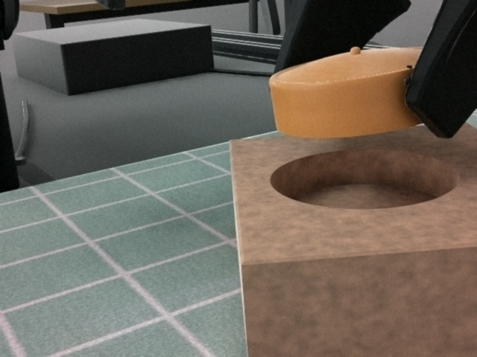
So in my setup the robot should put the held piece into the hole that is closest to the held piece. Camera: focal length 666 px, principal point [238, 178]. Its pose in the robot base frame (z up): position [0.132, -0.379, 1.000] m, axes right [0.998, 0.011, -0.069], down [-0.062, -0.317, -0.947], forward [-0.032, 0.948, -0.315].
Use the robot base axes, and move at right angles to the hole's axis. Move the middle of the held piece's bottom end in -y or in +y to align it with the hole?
-y
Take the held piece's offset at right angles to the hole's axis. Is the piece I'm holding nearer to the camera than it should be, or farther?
It's farther than it should be.
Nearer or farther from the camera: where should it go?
nearer
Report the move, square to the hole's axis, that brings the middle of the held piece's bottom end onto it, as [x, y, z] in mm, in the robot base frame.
[-2.7, -13.5, 0.0]
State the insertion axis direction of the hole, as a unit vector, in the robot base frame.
[0.00, 0.00, -1.00]
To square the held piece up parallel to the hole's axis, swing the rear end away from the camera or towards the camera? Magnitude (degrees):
1° towards
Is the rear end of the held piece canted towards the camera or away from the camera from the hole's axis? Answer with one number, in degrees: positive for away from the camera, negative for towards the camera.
1
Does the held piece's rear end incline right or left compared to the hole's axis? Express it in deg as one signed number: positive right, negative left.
-6
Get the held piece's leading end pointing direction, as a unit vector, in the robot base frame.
[0.10, -0.03, -0.99]
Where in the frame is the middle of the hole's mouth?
[362, 175]
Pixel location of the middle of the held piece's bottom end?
[363, 114]
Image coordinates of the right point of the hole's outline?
[458, 174]
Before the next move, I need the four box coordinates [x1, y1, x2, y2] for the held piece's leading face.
[276, 93, 454, 138]
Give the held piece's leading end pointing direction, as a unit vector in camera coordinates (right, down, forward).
[0.17, 0.95, 0.28]
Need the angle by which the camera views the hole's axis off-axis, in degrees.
71
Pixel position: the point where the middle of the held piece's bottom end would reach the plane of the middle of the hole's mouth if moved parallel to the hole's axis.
[363, 163]
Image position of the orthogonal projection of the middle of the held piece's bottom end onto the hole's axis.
[361, 123]
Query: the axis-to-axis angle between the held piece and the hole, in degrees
6
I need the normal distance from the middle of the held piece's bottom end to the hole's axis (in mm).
13.8
